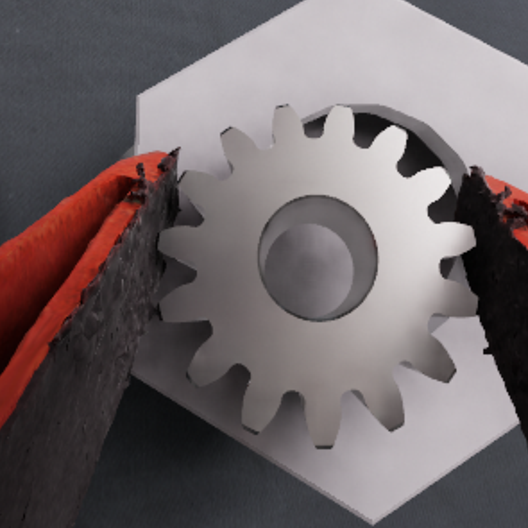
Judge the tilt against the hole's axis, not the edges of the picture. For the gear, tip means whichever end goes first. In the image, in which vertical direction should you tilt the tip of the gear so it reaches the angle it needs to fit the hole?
Up
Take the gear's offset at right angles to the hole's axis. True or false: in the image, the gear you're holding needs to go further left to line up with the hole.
False
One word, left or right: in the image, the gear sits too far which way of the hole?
left
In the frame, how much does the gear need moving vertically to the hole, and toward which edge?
7.0 mm, toward the top edge
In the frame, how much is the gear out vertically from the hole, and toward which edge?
7.0 mm, toward the bottom edge
